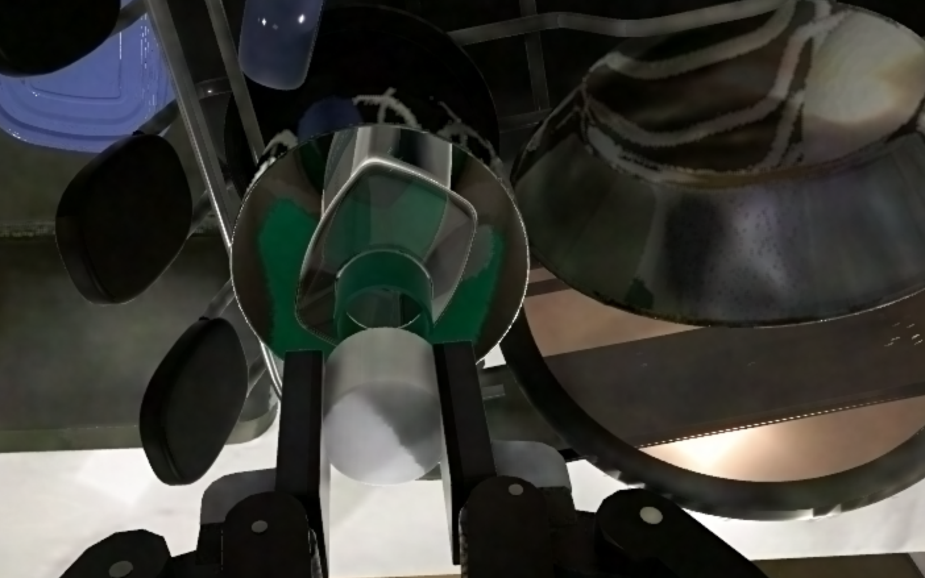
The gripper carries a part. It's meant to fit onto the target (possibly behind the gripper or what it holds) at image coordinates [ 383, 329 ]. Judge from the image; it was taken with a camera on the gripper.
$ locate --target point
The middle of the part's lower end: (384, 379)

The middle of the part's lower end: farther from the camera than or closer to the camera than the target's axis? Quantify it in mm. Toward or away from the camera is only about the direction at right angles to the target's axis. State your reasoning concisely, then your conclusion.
Leading end at (384, 379), target at (383, 329)
Gap along the axis ≈ 13.7 mm
Pushed straight on, it lands at (384, 343)
Its miss has a component of 14.0 px farther from the camera
Scale that way ≈ 4.31 px/mm
Offset = 14.0 / 4.31 = 3.2 mm
Final answer: 3.2 mm farther

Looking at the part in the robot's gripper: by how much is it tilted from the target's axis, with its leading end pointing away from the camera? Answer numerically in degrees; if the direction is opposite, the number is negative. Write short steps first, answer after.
If it were straight, the part would be seen about 32° from end-on
It's seen about 33° from end-on
Its rear end leans 33 - 32 = 1° farther from the camera, so its leading end points closer to the camera
Final answer: -1
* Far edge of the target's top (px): (383, 373)
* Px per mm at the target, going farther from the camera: 4.3
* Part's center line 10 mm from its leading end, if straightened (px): (384, 409)
